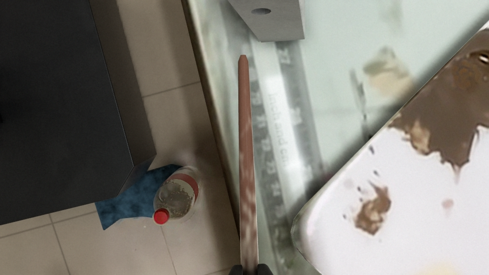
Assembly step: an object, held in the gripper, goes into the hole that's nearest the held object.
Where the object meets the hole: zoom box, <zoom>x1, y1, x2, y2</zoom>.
<zoom>150, 0, 350, 200</zoom>
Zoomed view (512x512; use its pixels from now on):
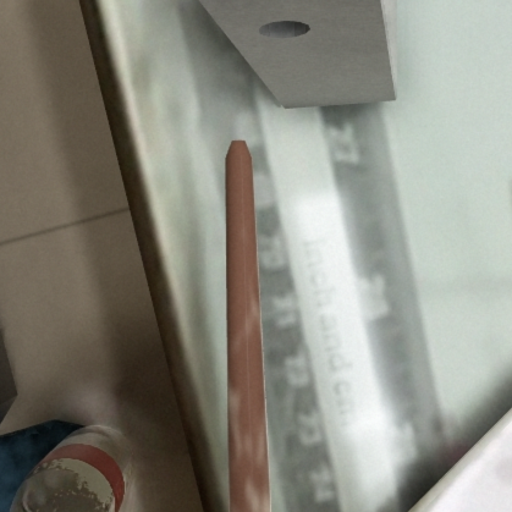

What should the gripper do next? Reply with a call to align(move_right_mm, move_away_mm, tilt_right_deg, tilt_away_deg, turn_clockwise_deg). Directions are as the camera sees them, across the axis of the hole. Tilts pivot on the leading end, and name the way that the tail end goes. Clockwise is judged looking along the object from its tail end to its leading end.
align(5.5, -0.7, 0, -5, 0)
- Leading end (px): [238, 140]
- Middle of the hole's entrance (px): [284, 29]
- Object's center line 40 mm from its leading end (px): [248, 472]
